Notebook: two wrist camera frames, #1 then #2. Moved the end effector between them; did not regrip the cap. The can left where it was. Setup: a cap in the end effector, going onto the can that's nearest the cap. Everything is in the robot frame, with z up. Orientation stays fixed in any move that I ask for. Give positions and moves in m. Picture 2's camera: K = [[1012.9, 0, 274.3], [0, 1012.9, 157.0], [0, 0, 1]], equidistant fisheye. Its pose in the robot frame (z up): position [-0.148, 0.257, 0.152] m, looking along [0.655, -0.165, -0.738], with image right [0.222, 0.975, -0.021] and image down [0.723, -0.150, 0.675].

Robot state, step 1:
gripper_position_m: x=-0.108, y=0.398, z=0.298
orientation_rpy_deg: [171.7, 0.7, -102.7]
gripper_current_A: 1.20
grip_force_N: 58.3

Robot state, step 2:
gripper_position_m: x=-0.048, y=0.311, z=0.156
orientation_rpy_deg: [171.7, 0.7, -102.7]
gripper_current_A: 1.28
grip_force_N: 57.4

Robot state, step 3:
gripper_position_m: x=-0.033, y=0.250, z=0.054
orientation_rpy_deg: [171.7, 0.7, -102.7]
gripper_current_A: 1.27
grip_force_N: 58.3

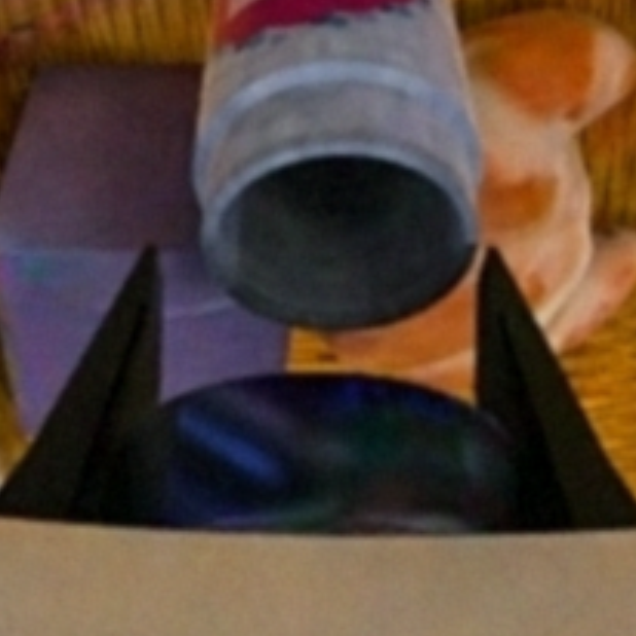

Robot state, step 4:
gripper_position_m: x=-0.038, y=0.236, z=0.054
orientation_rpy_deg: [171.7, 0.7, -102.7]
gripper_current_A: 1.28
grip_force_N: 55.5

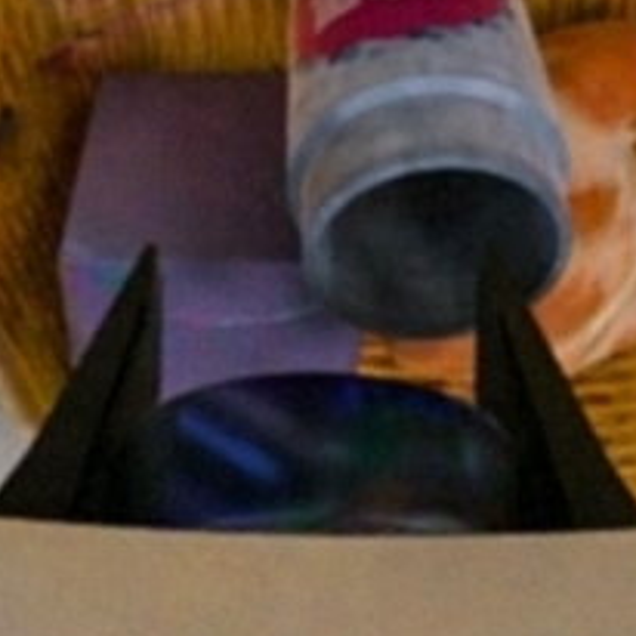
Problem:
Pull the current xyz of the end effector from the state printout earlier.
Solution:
x=-0.038, y=0.236, z=0.054
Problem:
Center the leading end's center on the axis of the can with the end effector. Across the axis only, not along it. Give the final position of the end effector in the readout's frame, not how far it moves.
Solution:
x=-0.038, y=0.254, z=0.054
